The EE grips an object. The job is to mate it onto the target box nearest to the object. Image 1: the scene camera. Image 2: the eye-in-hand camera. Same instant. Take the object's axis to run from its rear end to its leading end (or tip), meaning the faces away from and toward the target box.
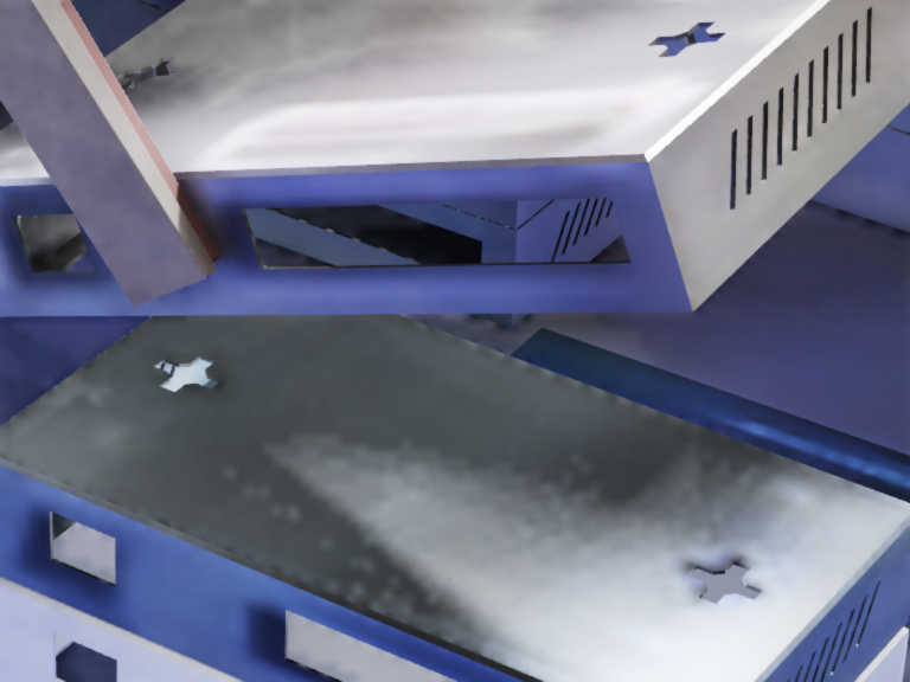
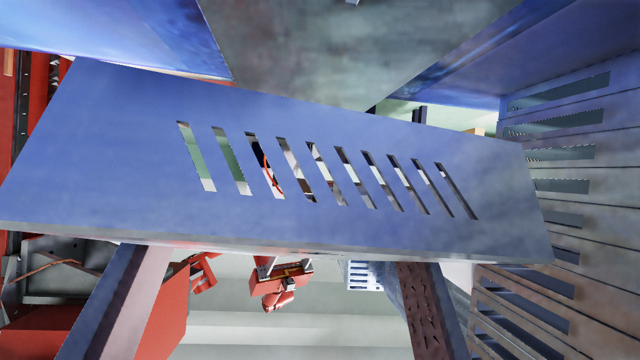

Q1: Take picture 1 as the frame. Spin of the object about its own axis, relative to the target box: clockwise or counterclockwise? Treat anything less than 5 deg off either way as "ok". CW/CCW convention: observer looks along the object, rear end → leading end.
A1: ok
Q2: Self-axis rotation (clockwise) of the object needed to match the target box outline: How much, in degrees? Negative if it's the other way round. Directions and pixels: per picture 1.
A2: -1
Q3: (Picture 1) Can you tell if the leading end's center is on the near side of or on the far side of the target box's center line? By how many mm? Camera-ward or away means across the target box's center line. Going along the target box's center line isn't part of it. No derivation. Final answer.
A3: near side, 6.1 mm
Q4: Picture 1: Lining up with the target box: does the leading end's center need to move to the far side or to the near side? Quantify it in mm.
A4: far side, 6.1 mm
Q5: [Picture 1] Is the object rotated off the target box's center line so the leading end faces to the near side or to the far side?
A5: near side
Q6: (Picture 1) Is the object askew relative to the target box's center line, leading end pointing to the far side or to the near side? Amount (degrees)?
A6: near side, 9 deg
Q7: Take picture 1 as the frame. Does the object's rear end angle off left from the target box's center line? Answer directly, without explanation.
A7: yes
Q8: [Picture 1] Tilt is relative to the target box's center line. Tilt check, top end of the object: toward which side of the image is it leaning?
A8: Left
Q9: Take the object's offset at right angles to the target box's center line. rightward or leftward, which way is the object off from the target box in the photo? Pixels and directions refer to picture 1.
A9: leftward
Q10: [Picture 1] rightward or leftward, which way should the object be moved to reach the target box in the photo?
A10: rightward
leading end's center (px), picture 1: (444, 196)
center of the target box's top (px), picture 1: (444, 476)
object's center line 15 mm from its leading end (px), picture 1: (420, 123)
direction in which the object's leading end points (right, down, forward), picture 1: [0.29, 0.88, 0.38]
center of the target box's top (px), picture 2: (316, 80)
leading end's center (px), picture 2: (294, 201)
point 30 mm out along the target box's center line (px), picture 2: (311, 135)
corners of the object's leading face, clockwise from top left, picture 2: (76, 55), (521, 143), (333, 227), (229, 218)
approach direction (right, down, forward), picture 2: [0.08, -1.00, -0.02]
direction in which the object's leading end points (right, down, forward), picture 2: [0.05, -0.94, 0.34]
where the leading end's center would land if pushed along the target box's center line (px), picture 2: (303, 79)
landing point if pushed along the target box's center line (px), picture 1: (430, 493)
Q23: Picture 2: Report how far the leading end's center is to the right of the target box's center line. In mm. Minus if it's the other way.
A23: -6.6
